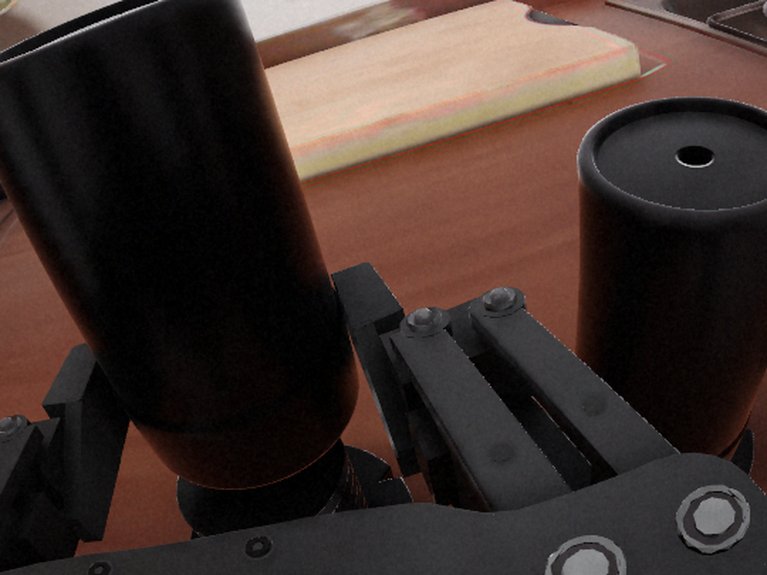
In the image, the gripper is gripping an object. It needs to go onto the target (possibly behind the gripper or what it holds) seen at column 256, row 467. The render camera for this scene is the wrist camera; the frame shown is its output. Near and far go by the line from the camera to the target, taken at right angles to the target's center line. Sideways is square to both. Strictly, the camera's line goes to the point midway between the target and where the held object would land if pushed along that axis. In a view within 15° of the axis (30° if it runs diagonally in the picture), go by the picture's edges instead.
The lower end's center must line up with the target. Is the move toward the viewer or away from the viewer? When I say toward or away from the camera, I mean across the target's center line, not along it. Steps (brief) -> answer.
Lower end at (250,397), target at (256,467)
Gap along the axis ≈ 11.4 mm
Pushed straight on, it lands at (268,431)
Its miss has a component of 26.8 px away from the viewer
Scale that way ≈ 3.59 px/mm
Offset = 26.8 / 3.59 = 7.5 mm
Answer: Toward
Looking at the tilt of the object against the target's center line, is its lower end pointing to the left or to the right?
Left
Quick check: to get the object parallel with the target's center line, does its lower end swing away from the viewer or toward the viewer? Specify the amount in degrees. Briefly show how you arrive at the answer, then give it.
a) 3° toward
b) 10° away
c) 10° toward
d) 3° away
If it were straight, the object would be seen about 46° from end-on
It's seen about 43° from end-on
Its upper end leans 46 - 43 = 3° toward the viewer, so its lower end points away from the viewer
Answer: a
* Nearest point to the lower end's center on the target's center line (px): (236,435)
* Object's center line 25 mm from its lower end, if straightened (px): (202,303)
